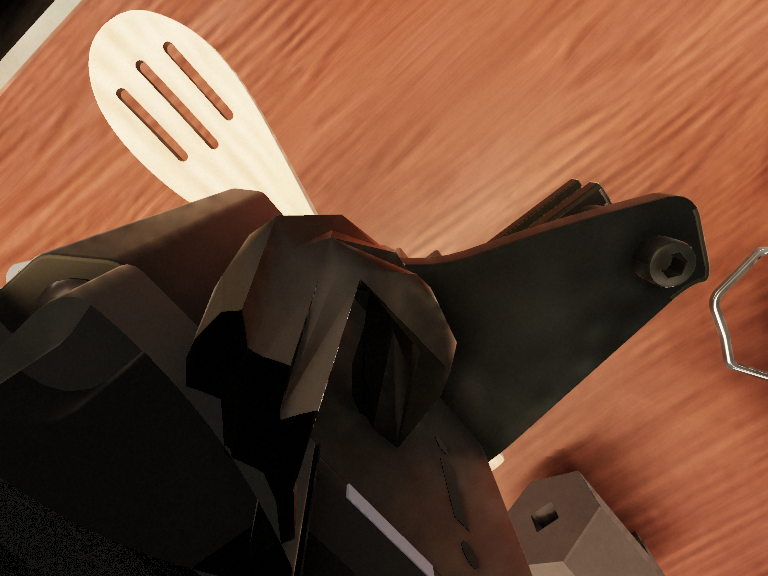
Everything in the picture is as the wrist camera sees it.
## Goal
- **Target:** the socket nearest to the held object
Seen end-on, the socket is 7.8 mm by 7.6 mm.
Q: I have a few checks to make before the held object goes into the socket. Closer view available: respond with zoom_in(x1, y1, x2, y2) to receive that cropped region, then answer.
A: zoom_in(440, 406, 610, 576)
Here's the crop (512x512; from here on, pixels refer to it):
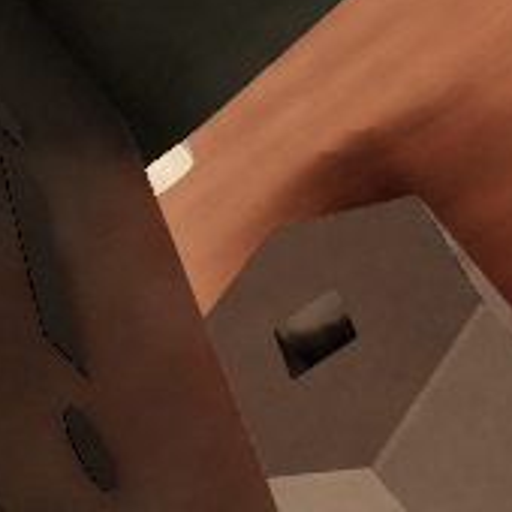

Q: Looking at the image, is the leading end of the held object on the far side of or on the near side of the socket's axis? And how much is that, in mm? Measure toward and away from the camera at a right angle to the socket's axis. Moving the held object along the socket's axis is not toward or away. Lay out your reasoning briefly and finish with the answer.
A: Leading end at (165, 167), socket at (314, 333)
Gap along the axis ≈ 24.7 mm
Pushed straight in, it lands at (326, 356)
Its miss has a component of 25.3 px to the near side
Scale that way ≈ 7.1 px/mm
Offset = 25.3 / 7.1 = 3.6 mm
Answer: near side, 3.6 mm

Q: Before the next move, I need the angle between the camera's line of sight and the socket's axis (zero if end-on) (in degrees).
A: 54 deg

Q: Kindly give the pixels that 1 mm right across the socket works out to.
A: 10.2

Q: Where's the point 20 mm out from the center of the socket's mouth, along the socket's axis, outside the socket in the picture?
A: (187, 184)

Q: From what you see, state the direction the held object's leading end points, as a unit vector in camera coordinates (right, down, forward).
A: [0.64, 0.74, 0.21]
